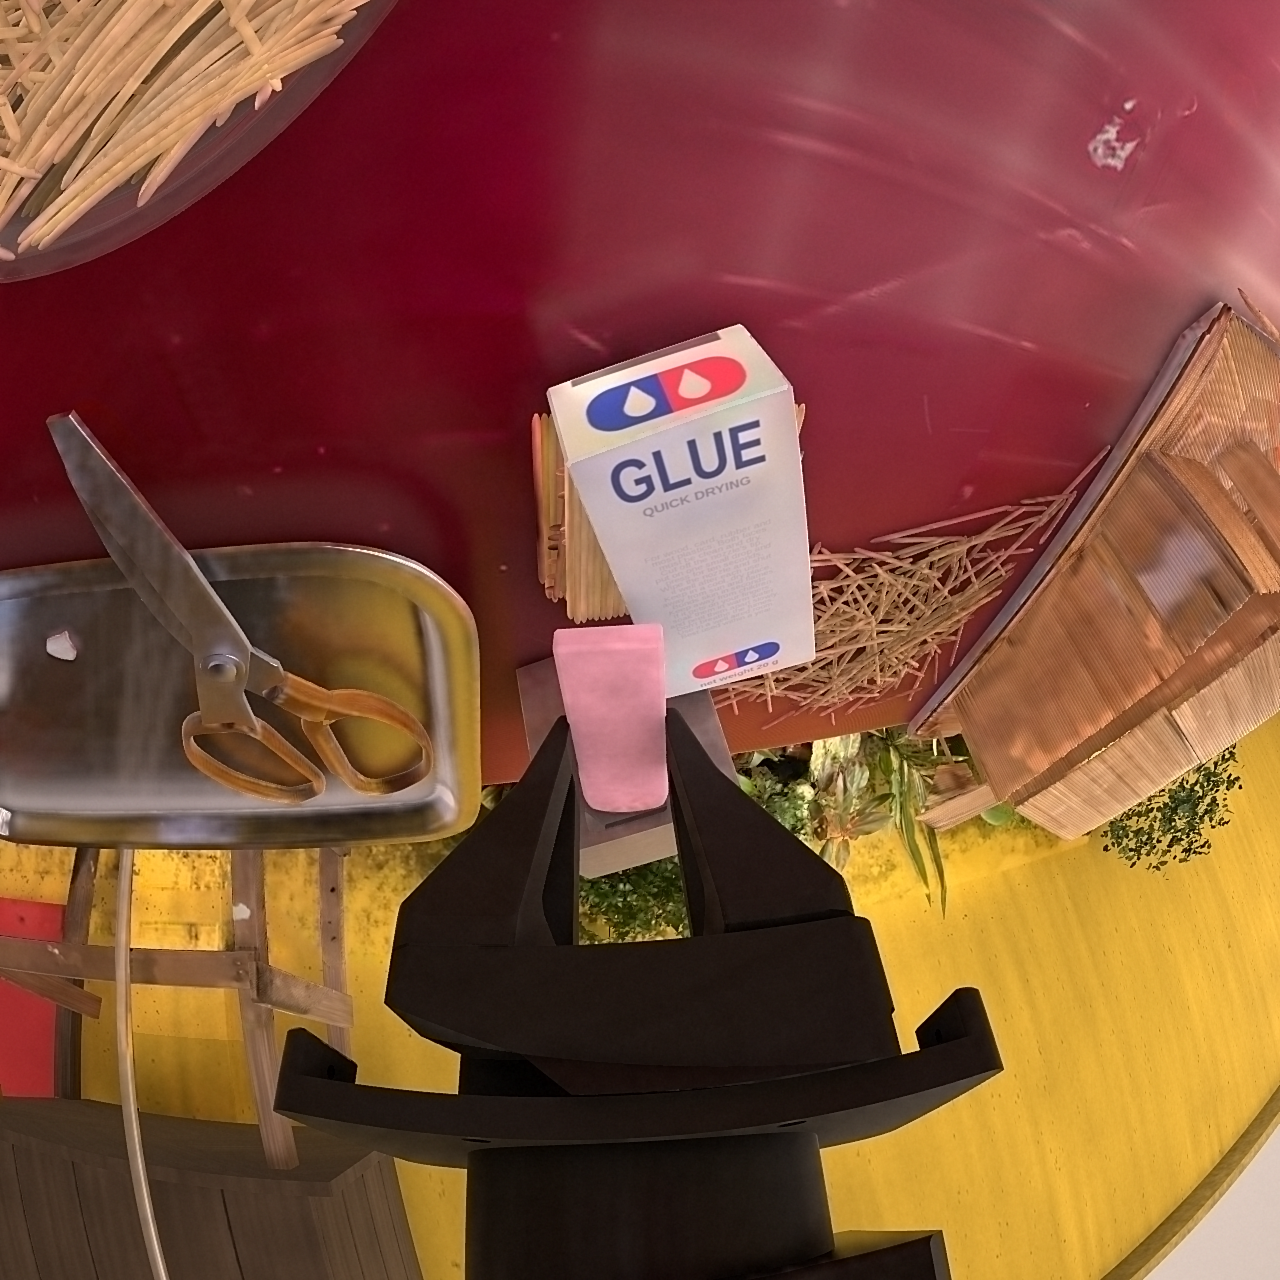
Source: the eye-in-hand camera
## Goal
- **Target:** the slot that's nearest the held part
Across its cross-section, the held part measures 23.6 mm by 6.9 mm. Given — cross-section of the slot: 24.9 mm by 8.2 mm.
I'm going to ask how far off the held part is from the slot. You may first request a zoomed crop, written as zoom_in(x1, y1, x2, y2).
zoom_in(430, 570, 760, 900)
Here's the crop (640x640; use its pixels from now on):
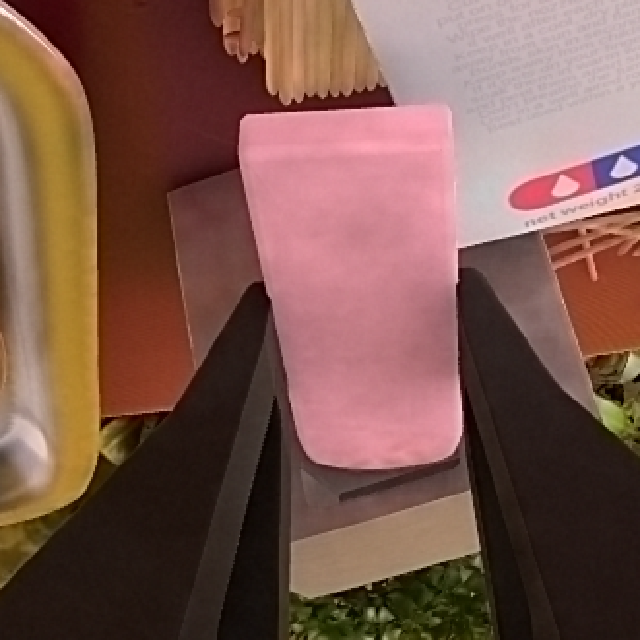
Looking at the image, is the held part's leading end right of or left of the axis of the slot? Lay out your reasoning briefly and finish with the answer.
Leading end at [383, 453], slot at [378, 464]
Gap along the axis ≈ 4.2 mm
Pushed straight in, it lands at [390, 460]
Its miss has a component of 11.9 px right
Scale that way ≈ 6.34 px/mm
Offset = 11.9 / 6.34 = 1.9 mm
Answer: Right
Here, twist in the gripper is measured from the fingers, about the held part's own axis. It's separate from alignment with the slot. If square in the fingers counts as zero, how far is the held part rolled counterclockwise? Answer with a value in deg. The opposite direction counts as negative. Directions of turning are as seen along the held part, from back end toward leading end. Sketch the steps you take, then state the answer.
Across its leading end, its midline runs from [330, 455] to [437, 450]
Square in the fingers, that would run from [330, 457] to [436, 449]
So it's rolled about 2° clockwise
Answer: -2
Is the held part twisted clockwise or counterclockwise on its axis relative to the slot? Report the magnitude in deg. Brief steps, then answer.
Across its leading end, its midline runs from [330, 455] to [437, 450]
Matched to the slot, that would run from [331, 463] to [435, 443]
So it's rolled about 9° clockwise
Answer: 9° clockwise
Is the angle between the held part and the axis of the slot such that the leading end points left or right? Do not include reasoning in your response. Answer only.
Left
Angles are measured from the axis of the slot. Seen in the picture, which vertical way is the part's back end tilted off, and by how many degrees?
Up, 17°
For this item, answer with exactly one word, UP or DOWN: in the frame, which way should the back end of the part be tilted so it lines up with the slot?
DOWN
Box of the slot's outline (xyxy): [298, 416, 463, 511]
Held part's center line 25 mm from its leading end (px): [371, 354]
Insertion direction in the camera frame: [0.24, 0.49, 0.84]
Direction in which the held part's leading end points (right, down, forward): [0.05, 0.73, 0.68]
